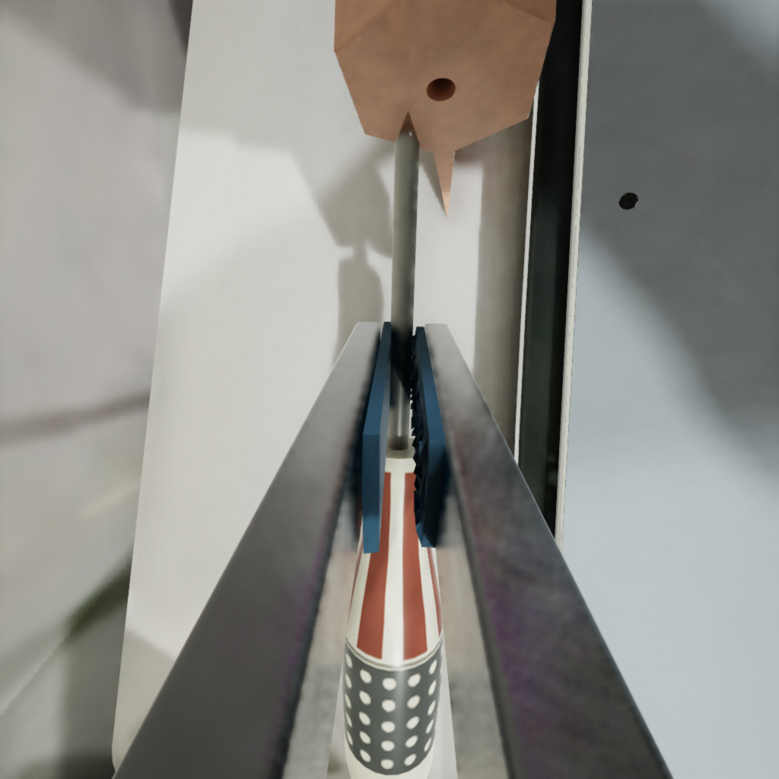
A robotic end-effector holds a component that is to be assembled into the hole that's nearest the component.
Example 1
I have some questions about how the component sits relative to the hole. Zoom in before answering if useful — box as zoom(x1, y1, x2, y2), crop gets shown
zoom(290, 30, 500, 240)
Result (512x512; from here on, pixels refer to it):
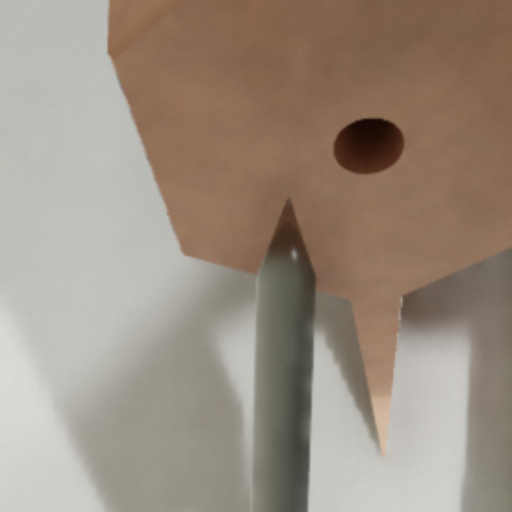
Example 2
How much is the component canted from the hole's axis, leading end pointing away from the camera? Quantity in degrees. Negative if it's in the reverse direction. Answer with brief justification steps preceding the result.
If it were straight, the component would be seen about 54° from end-on
It's seen about 63° from end-on
Its rear end leans 63 - 54 = 9° away from the camera, so its leading end points toward the camera
Answer: -9
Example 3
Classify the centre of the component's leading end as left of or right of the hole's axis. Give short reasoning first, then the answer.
Leading end at [288, 194], hole at [368, 147]
Gap along the axis ≈ 4.3 mm
Pushed straight in, it lands at [290, 146]
Its miss has a component of 78.2 px left
Scale that way ≈ 11.0 px/mm
Offset = 78.2 / 11.0 = 7.1 mm
Answer: Left
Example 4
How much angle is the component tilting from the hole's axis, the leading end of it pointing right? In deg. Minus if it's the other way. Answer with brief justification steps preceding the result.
Leading end at [288, 194]
20 mm back along its center line: [280, 430]
If it were straight, that would be at [281, 416]
The difference has a component of 1.9 px left
At about 10.63 px/mm, that's 1.9 / 10.63 = 0.2 mm
Its rear end leans asin(0.2 / 20) = 1° that way, so its leading end points right
Answer: 1
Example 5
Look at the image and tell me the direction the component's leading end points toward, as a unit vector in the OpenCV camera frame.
[0.03, -0.98, -0.19]
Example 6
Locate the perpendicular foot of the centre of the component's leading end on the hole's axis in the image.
[366, 195]
